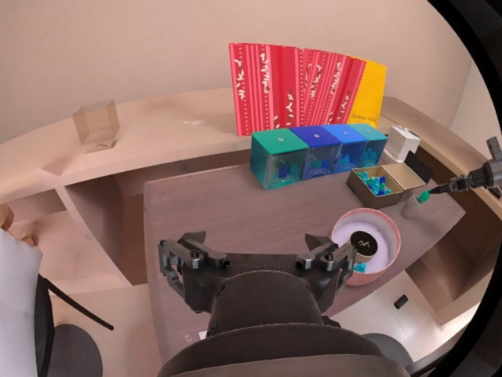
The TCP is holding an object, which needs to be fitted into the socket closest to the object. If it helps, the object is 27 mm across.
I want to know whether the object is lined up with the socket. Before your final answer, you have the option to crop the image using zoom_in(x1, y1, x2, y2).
zoom_in(380, 160, 480, 260)
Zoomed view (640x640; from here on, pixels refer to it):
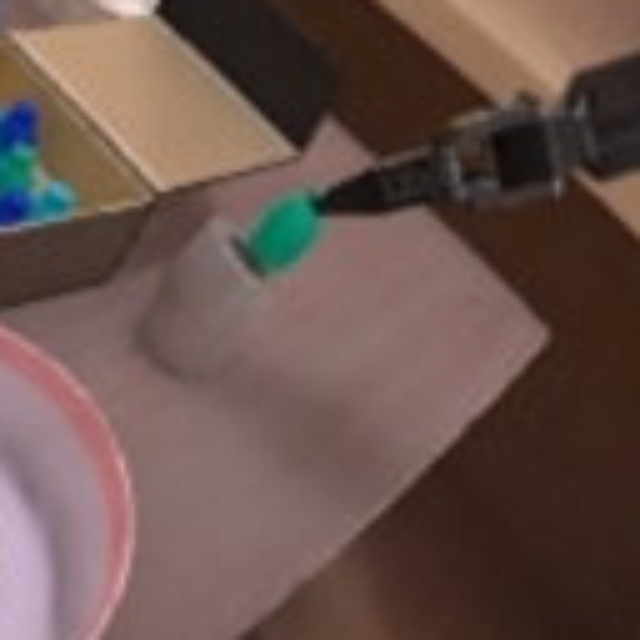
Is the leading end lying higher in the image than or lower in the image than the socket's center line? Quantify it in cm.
Unclear from this view: probably between 0.20 cm lower and 1.20 cm lower. I'd look again from closer, or from another side.
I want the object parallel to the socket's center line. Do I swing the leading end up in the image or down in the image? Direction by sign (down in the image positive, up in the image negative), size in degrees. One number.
2
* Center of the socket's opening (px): [247, 256]
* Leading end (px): [263, 254]
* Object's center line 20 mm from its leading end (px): [292, 226]
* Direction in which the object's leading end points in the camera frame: [-0.36, 0.65, 0.67]
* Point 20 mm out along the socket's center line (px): [276, 226]
